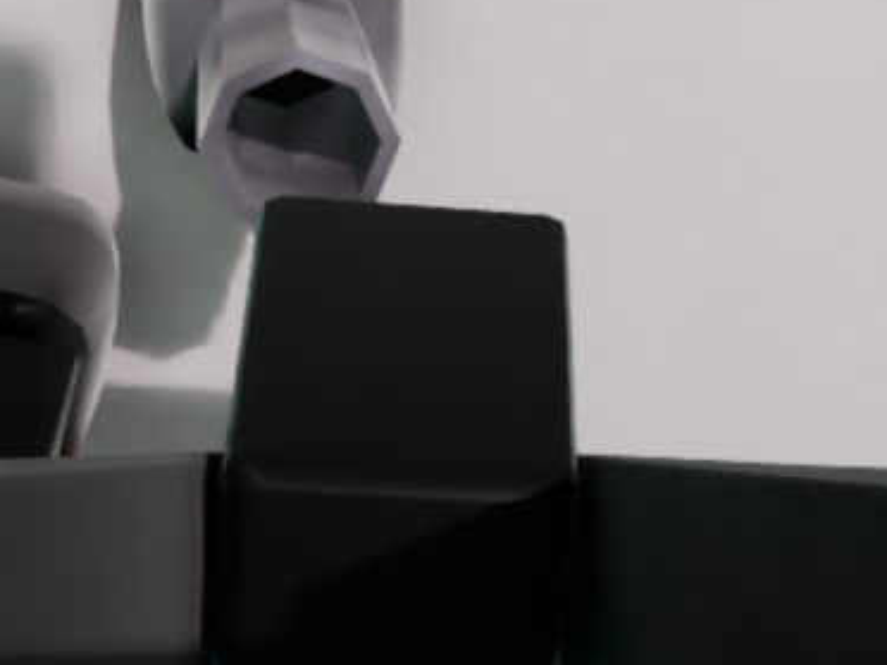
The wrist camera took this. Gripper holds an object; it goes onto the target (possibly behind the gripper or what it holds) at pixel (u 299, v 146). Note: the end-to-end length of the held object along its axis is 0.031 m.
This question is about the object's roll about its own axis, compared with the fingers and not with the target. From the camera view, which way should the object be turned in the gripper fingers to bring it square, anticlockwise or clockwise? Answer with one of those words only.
anticlockwise

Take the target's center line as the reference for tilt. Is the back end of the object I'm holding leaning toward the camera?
Yes.

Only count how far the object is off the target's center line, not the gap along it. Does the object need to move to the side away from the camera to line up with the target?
No

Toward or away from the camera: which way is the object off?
Away from the camera

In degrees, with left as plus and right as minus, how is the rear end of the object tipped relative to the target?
+7°

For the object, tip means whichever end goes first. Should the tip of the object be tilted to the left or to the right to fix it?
The tip should be tilted to the left.

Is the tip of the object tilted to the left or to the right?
The tip is tilted to the right.

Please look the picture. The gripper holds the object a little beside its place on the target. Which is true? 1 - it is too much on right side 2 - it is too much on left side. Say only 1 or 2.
1

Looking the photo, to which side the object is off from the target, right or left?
Right
